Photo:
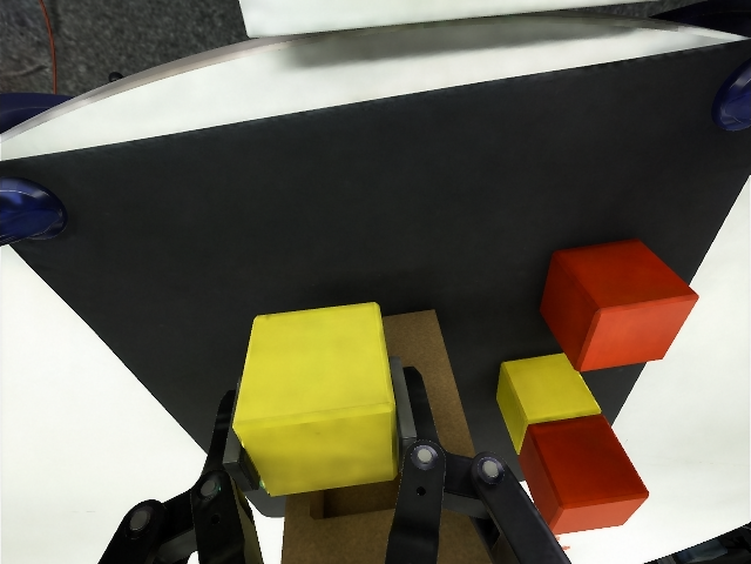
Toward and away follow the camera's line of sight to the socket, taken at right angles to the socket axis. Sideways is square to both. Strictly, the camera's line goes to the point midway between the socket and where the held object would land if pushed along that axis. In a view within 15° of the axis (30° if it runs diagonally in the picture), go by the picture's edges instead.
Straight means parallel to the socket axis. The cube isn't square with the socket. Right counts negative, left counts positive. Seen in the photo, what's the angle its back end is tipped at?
-4°
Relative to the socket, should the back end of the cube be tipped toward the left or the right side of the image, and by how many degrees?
Toward the left side, 4 degrees
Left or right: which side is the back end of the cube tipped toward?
Right
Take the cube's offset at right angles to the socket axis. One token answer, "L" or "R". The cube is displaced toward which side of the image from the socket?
L
